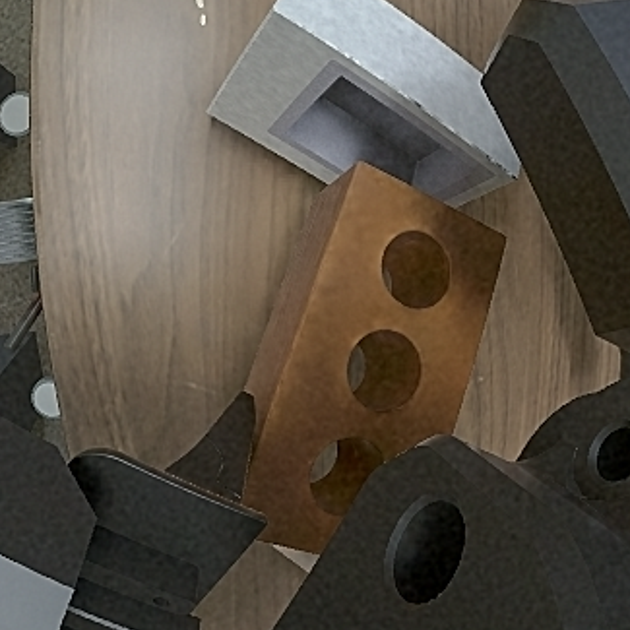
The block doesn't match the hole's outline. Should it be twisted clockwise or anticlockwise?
clockwise
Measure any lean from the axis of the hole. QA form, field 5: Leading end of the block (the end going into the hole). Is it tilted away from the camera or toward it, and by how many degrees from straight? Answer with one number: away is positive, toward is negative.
-9.2°
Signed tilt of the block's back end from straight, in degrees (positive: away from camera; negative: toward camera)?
+9.2°
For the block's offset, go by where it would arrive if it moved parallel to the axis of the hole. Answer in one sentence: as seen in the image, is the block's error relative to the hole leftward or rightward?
Its error is rightward.
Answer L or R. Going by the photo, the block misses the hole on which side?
R
